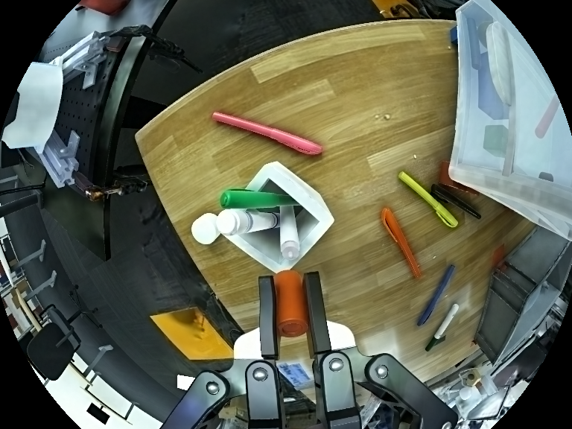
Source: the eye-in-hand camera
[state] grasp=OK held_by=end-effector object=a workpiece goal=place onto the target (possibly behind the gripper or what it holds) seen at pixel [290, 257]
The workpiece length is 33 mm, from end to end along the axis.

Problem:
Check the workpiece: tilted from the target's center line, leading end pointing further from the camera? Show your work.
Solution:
If it were straight, the workpiece would be seen about 35° from end-on
It's seen about 42° from end-on
Its tail end leans 42 - 35 = 7° further from the camera, so its leading end points nearer to the camera
=> no

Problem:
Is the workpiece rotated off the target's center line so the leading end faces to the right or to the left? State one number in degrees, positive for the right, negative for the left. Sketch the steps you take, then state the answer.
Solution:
Leading end at (287,280)
30 mm back along its center line: (291,324)
If it were straight, that would be at (284,319)
The difference has a component of 7.5 px to the right
At about 2.32 px/mm, that's 7.5 / 2.32 = 3.2 mm
Its tail end leans asin(3.2 / 30) = 6° that way, so its leading end points to the left
=> -6

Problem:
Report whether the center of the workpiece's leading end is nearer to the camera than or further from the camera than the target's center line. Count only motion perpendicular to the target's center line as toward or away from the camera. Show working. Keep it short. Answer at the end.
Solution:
Leading end at (287,280), target at (290,257)
Gap along the axis ≈ 31.1 mm
Pushed straight on, it lands at (288,254)
Its miss has a component of 2.5 px nearer to the camera
Scale that way ≈ 1.28 px/mm
Offset = 2.5 / 1.28 = 2.0 mm
=> nearer

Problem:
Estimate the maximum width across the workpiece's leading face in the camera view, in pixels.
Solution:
29 px

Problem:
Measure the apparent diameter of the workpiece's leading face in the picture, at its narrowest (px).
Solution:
21 px

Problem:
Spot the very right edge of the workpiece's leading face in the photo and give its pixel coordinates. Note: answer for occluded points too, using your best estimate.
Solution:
(301,280)

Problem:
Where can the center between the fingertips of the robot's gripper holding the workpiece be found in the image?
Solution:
(287,283)

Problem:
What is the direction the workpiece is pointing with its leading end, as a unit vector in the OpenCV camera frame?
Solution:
[-0.06, -0.39, 0.92]

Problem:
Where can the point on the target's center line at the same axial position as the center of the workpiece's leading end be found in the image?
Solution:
(289,283)
